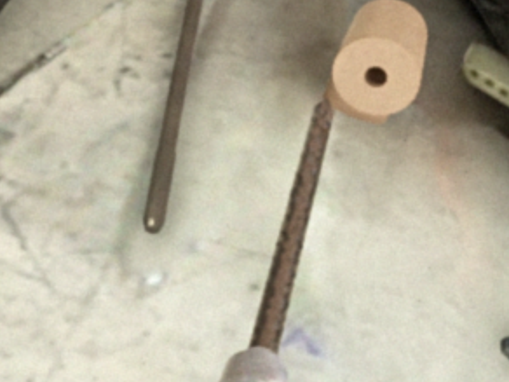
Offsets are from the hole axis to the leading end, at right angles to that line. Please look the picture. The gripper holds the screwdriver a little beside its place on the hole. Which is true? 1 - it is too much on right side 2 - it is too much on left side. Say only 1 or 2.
2
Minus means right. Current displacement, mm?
9.1 mm
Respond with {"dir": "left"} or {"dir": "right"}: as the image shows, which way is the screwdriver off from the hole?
{"dir": "left"}
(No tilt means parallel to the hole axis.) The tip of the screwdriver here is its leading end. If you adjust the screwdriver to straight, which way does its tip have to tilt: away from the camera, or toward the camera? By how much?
Away from the camera, 5 degrees
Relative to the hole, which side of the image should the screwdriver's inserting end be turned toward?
Right
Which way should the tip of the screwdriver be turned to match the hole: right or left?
Right
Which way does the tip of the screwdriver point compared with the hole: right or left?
Left
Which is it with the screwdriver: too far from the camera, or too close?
Too far from the camera, 3.4 mm.
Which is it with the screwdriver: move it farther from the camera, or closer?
Move it closer to the camera, 3.4 mm.
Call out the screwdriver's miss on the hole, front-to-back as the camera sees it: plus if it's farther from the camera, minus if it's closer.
+3.4 mm
